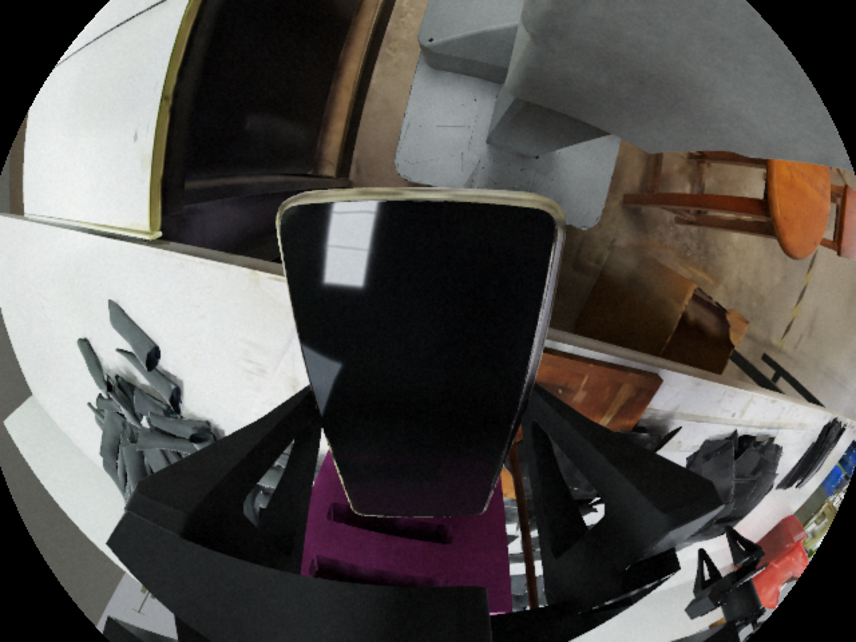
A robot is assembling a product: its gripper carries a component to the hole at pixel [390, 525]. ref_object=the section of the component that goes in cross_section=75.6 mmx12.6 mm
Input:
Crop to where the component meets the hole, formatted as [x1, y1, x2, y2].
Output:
[230, 142, 730, 642]
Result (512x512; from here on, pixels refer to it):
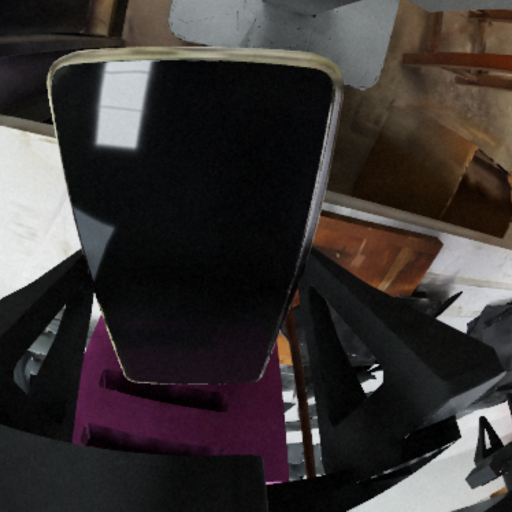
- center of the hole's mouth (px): (164, 392)
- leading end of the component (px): (194, 376)
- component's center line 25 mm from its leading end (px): (194, 356)
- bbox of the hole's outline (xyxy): [97, 367, 228, 412]
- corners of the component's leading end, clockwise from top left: (133, 365), (255, 365), (257, 383), (131, 383)
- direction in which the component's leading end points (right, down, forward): [-0.02, 0.86, 0.51]
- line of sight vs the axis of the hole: 27°
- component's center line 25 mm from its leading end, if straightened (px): (203, 353)
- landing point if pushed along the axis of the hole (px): (188, 389)
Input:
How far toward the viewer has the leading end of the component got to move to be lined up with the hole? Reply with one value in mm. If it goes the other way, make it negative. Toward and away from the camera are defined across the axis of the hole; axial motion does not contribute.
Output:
8.1
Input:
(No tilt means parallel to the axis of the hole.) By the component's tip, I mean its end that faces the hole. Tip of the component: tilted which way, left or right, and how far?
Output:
10° to the right
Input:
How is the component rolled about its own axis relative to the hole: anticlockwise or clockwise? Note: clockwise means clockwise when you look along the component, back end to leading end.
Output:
anticlockwise
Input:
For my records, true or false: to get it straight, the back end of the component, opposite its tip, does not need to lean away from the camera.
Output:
False
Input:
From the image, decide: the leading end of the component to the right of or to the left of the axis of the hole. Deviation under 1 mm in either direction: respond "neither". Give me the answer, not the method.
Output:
right
